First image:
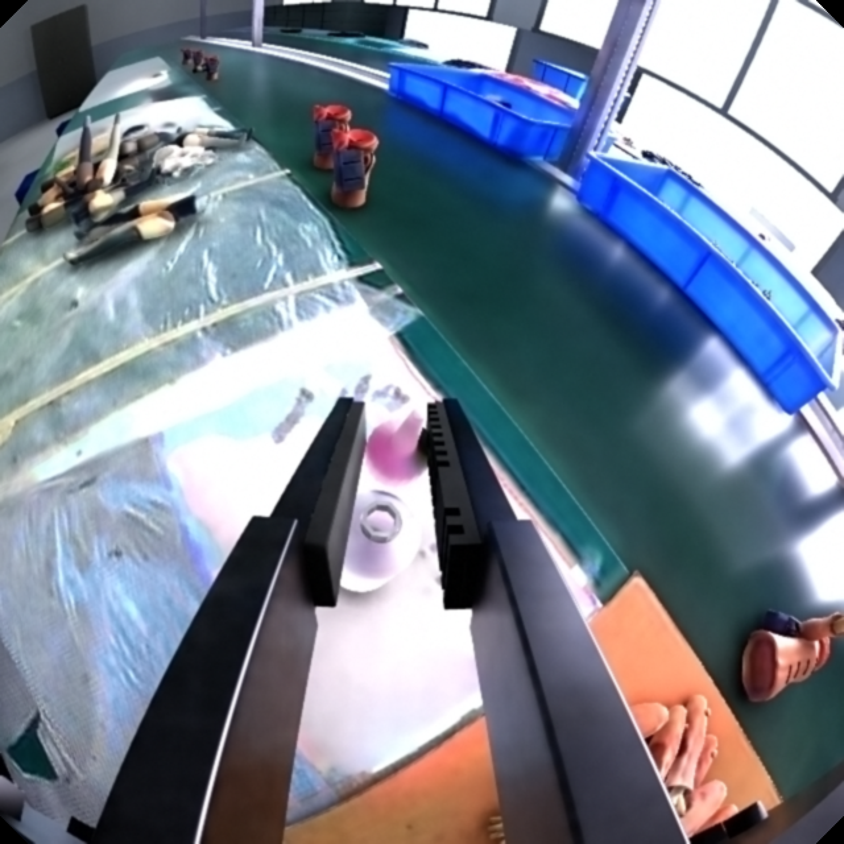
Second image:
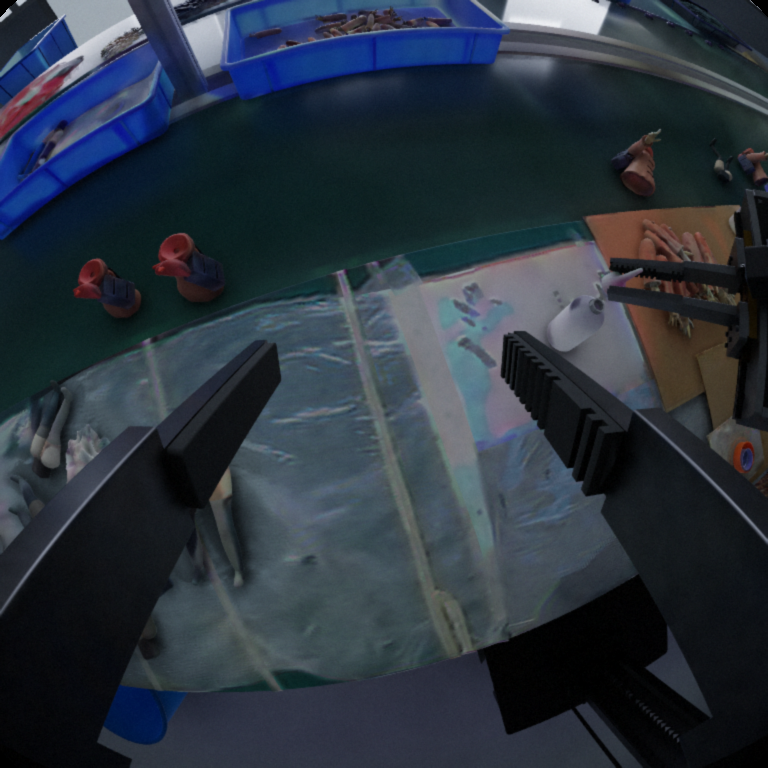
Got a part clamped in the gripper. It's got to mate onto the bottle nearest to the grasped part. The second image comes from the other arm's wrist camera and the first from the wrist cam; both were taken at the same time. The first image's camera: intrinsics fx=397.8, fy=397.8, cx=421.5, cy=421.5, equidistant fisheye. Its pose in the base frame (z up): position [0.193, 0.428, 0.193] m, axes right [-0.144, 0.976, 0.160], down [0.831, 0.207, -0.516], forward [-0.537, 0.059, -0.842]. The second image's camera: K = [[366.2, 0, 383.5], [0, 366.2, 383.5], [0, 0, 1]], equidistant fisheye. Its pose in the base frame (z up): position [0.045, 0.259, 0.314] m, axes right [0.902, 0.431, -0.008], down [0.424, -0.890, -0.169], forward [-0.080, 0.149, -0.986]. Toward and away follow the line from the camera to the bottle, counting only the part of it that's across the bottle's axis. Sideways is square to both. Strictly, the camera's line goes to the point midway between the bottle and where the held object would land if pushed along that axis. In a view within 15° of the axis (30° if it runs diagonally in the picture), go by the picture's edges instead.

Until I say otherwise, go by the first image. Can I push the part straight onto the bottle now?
Not yet. Swing the part's rear end 3° left and 12° away from the camera, pivoting on its leading end. Move the part 8.1 mm towards the camera. Then push it straight on.
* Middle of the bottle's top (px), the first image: (381, 518)
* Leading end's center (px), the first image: (394, 457)
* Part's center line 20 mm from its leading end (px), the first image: (405, 435)
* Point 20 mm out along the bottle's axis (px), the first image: (386, 496)
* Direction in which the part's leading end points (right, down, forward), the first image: [-0.18, 0.32, 0.93]
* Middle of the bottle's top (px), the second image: (598, 304)
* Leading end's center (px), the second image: (608, 286)
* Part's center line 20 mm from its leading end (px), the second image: (627, 277)
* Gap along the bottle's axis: 28.2 mm
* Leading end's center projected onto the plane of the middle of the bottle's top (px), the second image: (590, 300)
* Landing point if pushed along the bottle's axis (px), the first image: (386, 495)

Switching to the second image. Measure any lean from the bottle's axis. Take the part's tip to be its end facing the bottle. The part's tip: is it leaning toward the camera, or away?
toward

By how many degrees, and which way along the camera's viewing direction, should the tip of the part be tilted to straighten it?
9° away from the camera
